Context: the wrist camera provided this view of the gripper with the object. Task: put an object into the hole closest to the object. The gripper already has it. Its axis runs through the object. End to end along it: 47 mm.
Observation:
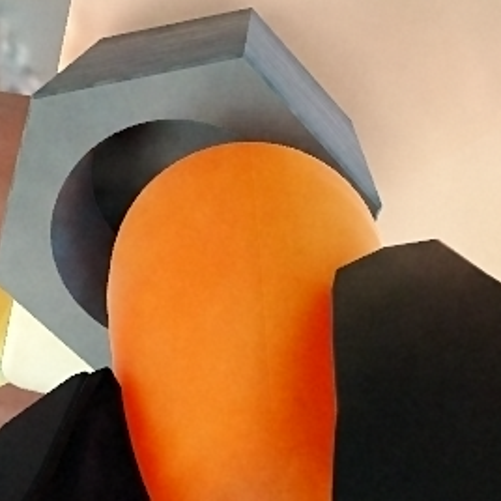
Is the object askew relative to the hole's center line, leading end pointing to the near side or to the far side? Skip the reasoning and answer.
near side
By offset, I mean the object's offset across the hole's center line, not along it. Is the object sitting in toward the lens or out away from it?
in
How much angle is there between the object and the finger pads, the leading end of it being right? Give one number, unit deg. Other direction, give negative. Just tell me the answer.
-1
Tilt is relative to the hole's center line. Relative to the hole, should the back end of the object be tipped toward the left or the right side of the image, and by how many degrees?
Toward the left side, 5 degrees
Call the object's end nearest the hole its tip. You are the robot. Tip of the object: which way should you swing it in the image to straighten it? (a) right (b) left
a
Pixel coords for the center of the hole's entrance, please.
(181, 244)
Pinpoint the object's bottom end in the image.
(249, 262)
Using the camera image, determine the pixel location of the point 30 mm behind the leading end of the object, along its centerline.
(265, 423)
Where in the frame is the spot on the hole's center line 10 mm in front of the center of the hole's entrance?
(172, 278)
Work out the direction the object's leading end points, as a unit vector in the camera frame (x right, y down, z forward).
[-0.07, -0.42, 0.91]
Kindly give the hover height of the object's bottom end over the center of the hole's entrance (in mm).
5.6 mm
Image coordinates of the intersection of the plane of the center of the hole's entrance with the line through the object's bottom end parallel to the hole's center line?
(250, 244)
